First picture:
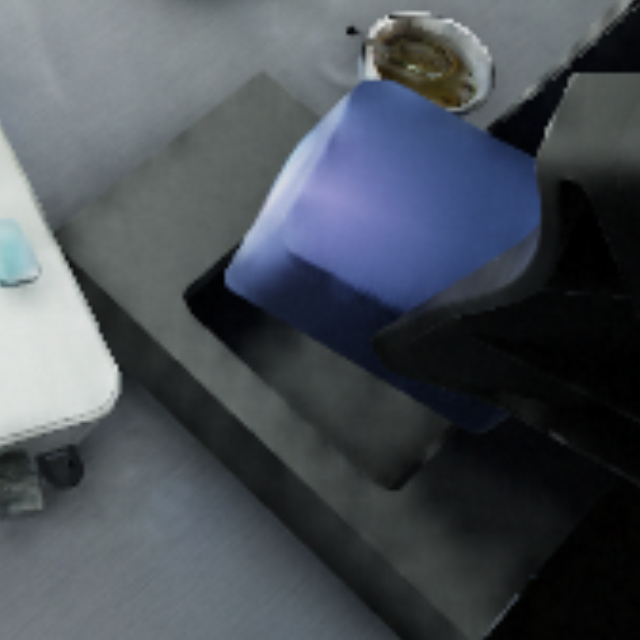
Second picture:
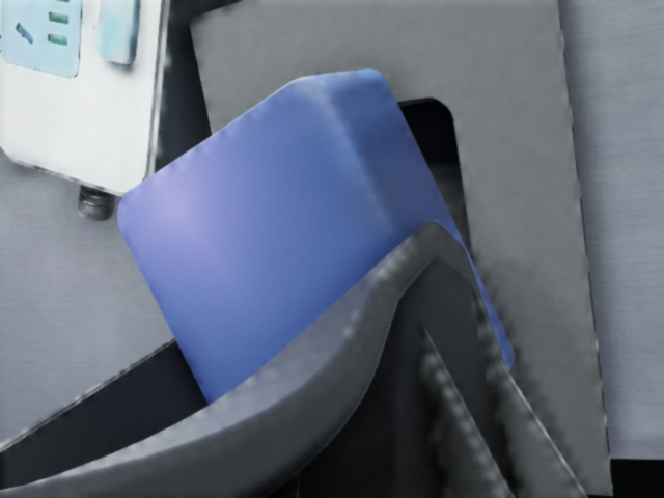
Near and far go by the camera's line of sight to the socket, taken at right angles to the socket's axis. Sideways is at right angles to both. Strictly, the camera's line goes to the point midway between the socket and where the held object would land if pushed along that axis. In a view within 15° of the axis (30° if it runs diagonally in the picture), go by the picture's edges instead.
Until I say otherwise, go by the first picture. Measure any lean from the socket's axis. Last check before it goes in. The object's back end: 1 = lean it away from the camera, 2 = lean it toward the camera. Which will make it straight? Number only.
1
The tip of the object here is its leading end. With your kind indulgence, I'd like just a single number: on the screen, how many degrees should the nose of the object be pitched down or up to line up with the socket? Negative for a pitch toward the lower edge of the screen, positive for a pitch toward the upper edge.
-4°
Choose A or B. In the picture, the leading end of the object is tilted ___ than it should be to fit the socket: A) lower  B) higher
B
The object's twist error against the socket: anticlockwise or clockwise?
The twist error is anticlockwise.
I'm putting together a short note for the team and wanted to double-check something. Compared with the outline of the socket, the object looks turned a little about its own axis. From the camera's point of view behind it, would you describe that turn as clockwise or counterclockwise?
Counterclockwise
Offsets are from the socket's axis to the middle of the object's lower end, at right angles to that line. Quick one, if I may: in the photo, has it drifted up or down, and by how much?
Up, 2.1 mm
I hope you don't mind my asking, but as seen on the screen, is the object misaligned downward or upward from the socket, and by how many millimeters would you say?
Upward, 2.1 mm
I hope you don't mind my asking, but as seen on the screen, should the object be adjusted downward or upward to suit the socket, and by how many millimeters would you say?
Downward, 2.1 mm
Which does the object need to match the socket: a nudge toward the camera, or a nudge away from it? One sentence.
It needs a nudge toward the camera.
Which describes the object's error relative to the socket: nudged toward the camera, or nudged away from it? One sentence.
It's nudged away from the camera.
